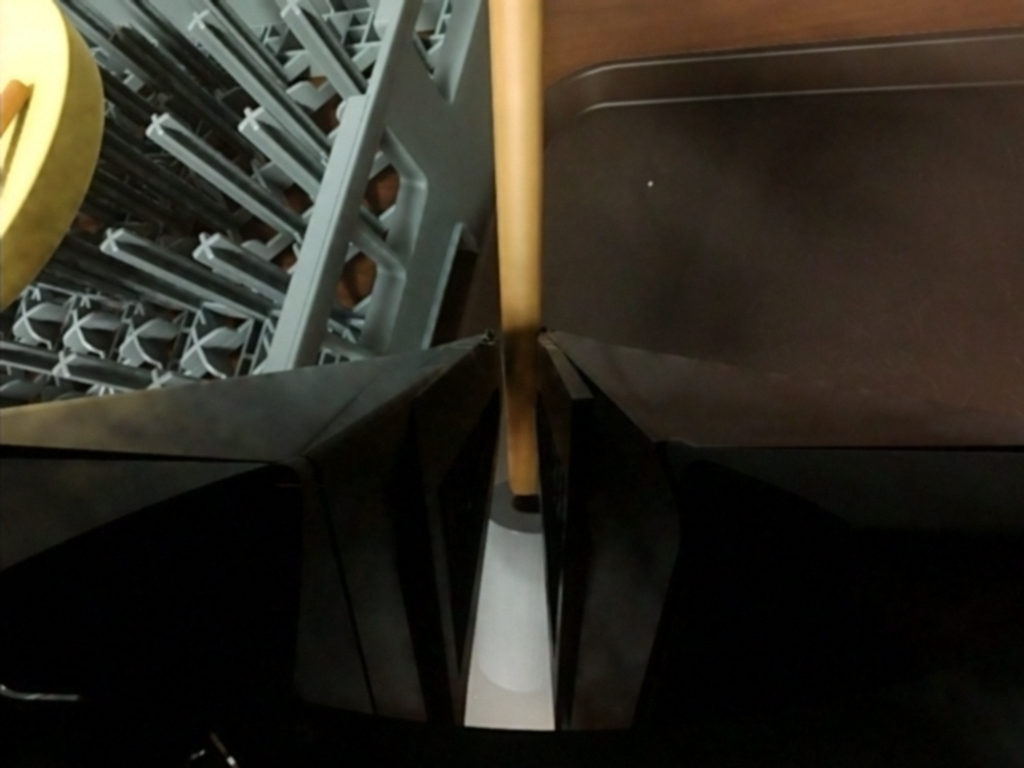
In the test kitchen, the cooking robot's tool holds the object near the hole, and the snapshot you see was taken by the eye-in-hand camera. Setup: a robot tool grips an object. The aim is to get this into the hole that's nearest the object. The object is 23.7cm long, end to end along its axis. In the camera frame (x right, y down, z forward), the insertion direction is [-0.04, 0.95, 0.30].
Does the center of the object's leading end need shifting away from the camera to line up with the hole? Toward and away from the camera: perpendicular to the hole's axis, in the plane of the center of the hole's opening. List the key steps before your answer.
Leading end at (524, 486), hole at (530, 503)
Gap along the axis ≈ 10.2 mm
Pushed straight in, it lands at (522, 522)
Its miss has a component of 19.4 px toward the camera
Scale that way ≈ 2.15 px/mm
Offset = 19.4 / 2.15 = 9.0 mm
Final answer: yes
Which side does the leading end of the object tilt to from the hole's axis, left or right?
right
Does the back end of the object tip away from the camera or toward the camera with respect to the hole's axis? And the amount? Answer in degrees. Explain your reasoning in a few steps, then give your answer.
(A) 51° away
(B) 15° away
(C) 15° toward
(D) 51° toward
If it were straight, the object would be seen about 60° from end-on
It's seen about 45° from end-on
Its back end leans 60 - 45 = 15° toward the camera, so its leading end points away from the camera
Final answer: C
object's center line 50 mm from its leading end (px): (521, 294)
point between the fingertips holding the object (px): (523, 364)
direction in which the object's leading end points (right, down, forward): [0.02, 0.85, 0.53]
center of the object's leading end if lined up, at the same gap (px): (532, 469)
